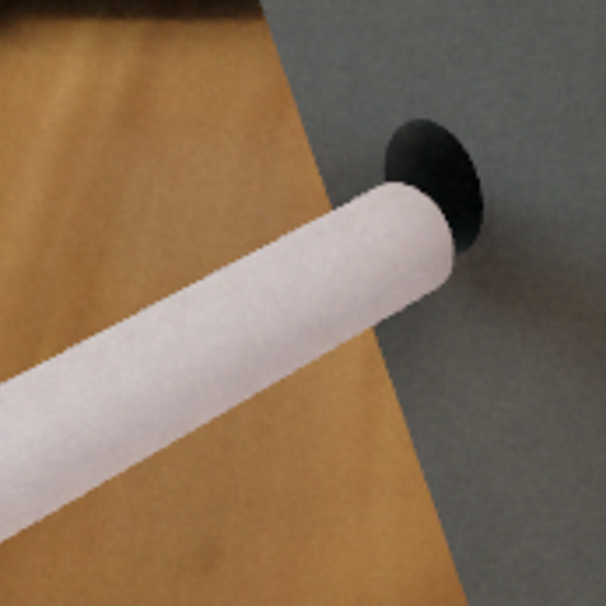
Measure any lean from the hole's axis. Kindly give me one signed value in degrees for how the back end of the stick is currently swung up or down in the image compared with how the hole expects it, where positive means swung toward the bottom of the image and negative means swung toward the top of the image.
+6°
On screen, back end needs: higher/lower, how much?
Higher, 6°
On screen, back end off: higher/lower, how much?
Lower, 6°
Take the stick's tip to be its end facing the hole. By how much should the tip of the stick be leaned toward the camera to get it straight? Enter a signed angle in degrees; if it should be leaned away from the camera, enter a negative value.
6°
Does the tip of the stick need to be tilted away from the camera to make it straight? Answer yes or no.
no
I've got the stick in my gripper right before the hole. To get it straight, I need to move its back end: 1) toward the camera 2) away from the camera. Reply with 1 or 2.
2
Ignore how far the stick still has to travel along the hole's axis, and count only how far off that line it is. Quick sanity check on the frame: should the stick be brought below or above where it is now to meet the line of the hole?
Above
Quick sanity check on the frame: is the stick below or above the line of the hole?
Below
